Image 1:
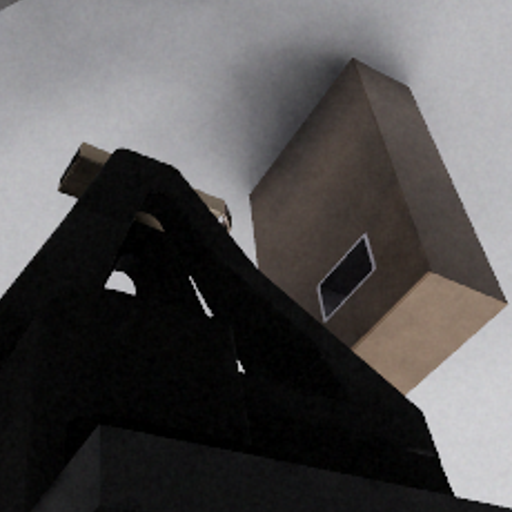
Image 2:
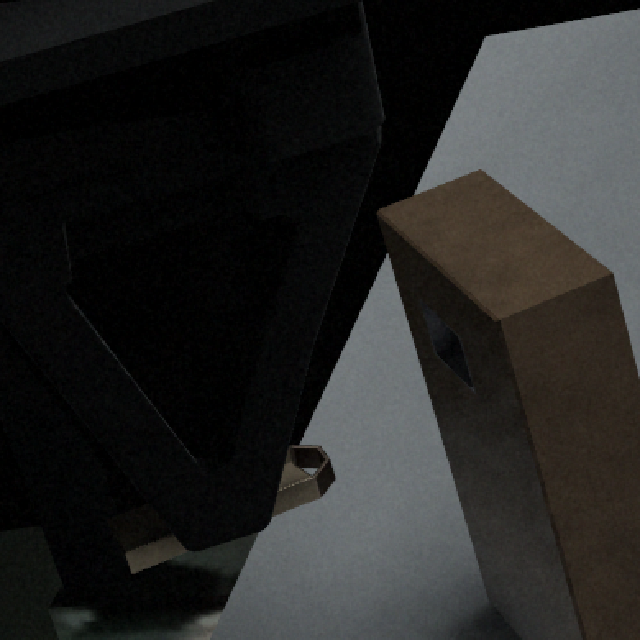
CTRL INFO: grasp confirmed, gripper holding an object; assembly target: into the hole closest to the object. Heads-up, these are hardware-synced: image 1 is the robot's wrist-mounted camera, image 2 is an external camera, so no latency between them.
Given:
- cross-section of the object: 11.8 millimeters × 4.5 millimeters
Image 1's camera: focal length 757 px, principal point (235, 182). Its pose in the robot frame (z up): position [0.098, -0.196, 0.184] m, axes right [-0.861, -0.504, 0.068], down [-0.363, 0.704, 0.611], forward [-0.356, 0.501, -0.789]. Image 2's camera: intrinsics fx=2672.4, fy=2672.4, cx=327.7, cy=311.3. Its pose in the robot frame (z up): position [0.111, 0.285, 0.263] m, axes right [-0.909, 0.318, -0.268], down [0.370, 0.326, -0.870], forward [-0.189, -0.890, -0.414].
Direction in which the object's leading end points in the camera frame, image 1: [0.85, 0.37, 0.37]
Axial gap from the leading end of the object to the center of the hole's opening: 26.7 mm
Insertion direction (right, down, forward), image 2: [0.91, -0.37, 0.19]

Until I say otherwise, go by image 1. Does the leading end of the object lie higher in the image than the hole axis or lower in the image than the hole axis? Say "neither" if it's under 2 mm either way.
neither
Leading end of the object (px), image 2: (328, 462)
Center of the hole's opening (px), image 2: (447, 345)

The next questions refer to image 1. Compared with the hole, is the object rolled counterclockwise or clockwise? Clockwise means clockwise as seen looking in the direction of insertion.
Clockwise
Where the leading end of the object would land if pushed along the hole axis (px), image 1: (323, 267)
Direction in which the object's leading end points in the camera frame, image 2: [0.92, -0.36, 0.18]
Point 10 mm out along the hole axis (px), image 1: (307, 263)
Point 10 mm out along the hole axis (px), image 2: (393, 368)
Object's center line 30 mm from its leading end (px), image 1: (103, 179)

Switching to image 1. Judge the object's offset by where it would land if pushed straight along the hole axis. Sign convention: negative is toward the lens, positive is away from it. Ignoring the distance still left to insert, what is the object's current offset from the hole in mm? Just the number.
10.4
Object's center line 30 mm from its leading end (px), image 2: (161, 529)
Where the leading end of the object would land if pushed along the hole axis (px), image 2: (472, 401)
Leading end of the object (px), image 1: (226, 229)
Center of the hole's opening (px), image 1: (344, 277)
